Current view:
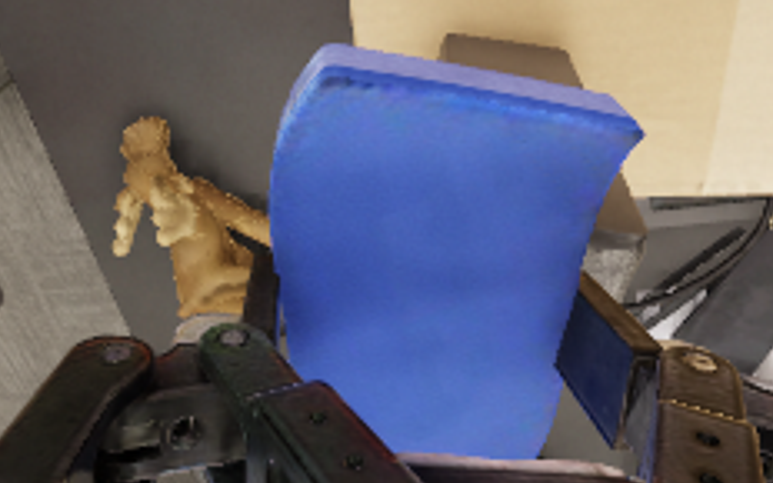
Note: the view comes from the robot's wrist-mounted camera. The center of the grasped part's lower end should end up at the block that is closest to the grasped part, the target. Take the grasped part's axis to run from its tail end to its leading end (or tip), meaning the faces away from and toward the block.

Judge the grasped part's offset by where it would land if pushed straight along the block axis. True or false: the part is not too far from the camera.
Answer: True
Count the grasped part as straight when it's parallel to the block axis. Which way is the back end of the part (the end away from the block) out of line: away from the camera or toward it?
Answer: Toward it
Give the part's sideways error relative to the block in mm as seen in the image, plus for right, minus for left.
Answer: -29.7 mm
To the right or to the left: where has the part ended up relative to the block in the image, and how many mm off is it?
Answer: To the left, 29.7 mm
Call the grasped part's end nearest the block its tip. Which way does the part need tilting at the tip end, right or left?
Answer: Right
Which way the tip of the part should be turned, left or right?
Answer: It should be turned to the right.
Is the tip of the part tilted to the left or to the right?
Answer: The tip is tilted to the left.
